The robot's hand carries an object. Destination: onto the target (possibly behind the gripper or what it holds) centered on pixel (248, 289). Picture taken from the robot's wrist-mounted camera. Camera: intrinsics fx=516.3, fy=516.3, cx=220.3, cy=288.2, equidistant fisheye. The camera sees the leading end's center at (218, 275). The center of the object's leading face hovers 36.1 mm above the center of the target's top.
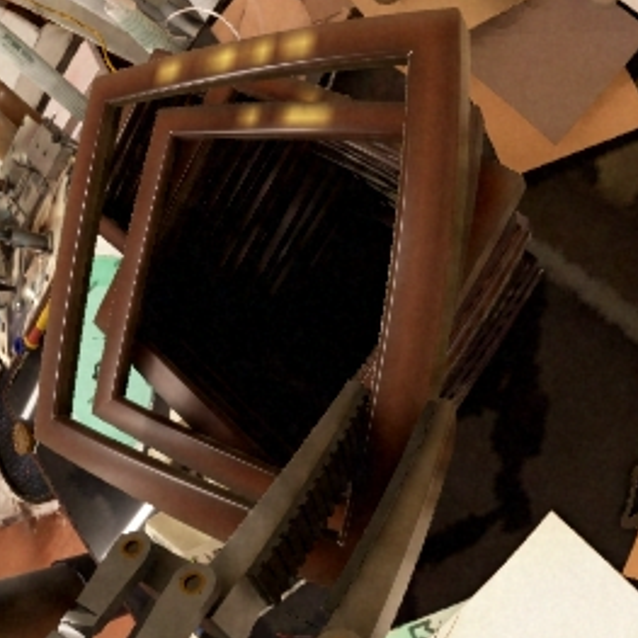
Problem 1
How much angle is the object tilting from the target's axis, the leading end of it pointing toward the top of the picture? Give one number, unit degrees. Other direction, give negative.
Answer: 0
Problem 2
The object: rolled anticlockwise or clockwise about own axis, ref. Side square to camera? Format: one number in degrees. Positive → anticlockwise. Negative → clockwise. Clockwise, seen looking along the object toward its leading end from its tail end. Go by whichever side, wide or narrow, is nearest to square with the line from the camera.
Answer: 5
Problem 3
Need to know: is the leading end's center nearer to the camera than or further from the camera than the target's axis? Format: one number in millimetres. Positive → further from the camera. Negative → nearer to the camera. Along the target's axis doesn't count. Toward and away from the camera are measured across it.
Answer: -10.8
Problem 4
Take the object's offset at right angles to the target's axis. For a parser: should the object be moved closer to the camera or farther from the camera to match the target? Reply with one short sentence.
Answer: It should be moved farther from the camera.
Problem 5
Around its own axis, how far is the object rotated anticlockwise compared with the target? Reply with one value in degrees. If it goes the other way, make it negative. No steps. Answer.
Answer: 4
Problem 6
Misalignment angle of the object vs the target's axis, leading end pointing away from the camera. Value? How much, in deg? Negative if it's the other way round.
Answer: 0
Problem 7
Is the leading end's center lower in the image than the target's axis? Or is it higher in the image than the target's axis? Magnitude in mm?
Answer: 3.1 mm higher
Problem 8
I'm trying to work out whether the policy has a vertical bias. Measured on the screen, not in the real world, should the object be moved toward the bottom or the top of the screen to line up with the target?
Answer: Bottom
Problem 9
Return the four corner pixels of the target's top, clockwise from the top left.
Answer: (157, 107), (479, 102), (376, 558), (89, 414)
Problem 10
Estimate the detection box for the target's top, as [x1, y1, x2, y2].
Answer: [89, 102, 479, 558]
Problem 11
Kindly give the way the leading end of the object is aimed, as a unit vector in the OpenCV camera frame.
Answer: [0.61, 0.11, 0.79]
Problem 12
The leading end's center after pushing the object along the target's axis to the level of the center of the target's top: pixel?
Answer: (269, 287)
